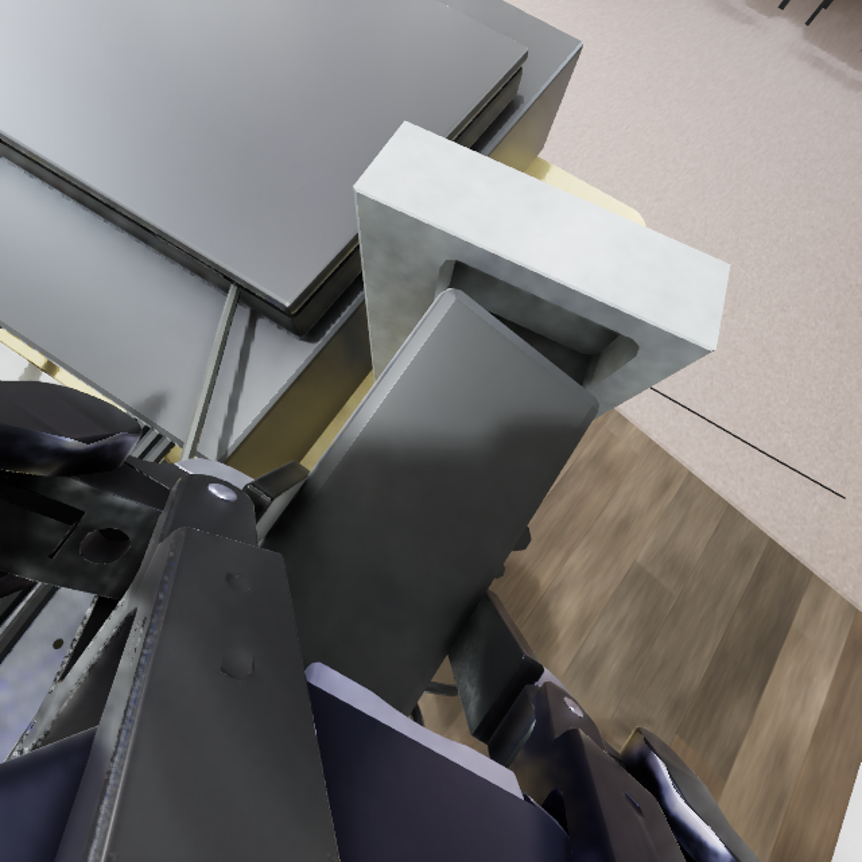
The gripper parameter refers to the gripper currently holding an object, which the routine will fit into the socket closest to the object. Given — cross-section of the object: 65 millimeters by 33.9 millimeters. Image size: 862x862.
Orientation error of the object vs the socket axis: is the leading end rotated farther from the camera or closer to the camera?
Closer
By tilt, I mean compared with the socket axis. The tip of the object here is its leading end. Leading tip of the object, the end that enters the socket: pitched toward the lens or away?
Toward the lens
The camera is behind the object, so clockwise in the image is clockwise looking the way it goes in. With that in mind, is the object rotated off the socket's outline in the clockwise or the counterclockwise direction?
It's rotated off in the clockwise direction.
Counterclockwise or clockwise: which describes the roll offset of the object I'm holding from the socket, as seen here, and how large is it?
Clockwise, 11°.
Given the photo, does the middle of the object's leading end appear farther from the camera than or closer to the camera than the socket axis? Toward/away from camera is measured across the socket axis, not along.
Farther
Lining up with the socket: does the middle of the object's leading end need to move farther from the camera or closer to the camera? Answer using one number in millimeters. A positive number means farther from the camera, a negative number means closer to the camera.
-3
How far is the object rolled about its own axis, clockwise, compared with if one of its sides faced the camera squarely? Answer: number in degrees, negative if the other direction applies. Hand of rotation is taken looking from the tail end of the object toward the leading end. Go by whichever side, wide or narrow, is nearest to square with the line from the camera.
12
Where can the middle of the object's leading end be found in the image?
[512, 354]
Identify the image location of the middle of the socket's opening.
[521, 335]
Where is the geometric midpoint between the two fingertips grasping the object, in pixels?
[383, 545]
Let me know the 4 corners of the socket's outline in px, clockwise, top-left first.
[442, 253], [649, 346], [581, 396], [429, 327]
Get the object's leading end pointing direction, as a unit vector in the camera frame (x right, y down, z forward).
[0.56, -0.82, 0.11]
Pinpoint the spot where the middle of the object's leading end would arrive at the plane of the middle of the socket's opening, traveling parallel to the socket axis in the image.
[518, 340]
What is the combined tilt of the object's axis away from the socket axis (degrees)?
15 degrees
